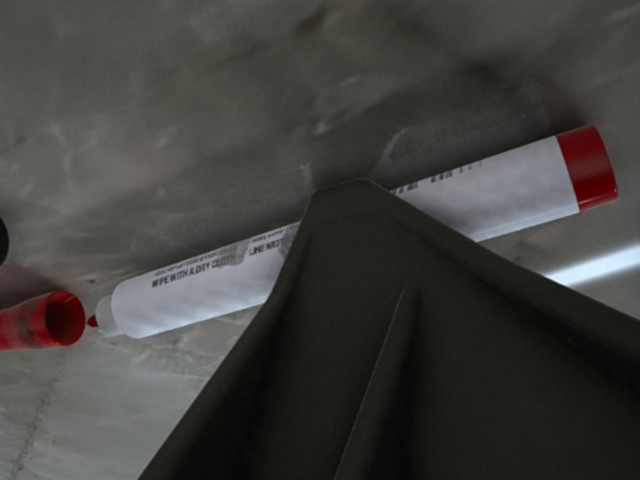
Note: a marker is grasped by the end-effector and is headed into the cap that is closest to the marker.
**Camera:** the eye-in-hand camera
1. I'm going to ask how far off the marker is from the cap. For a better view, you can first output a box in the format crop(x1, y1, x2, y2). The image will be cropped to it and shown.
crop(20, 240, 210, 430)
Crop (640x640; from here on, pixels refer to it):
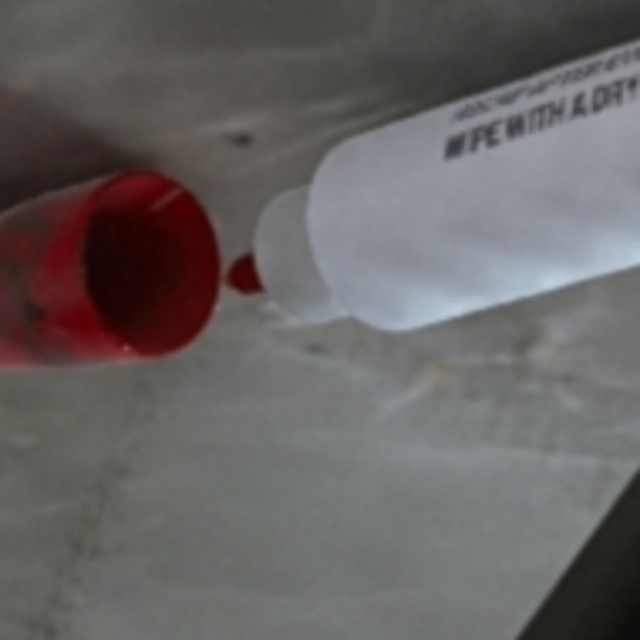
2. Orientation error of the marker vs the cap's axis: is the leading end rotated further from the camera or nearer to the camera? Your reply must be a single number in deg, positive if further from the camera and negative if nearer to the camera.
4
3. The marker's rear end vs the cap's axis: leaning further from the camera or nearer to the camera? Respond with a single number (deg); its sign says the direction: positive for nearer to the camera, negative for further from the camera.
4
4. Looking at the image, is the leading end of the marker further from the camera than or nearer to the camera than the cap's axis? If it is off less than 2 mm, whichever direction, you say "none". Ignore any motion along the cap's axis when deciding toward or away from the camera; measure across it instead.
none
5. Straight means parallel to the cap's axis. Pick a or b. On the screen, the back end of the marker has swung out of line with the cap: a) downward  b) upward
b
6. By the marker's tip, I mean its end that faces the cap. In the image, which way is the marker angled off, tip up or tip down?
Tip down
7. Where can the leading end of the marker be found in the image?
(227, 281)
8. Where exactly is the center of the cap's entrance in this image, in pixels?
(153, 262)
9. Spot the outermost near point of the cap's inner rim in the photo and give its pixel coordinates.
(84, 276)
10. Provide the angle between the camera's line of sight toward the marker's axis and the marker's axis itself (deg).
43
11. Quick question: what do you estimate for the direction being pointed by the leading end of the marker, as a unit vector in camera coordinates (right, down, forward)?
[-0.88, 0.28, 0.39]
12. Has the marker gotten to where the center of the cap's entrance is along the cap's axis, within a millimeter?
no
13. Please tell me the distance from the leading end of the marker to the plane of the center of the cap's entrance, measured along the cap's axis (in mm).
7
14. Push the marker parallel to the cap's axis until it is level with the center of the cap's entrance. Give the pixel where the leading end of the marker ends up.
(153, 296)
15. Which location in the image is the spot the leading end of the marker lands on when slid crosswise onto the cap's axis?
(226, 246)
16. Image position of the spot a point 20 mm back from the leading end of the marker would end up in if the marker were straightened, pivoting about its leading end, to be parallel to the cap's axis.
(454, 234)
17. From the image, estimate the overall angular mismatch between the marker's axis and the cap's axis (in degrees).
6
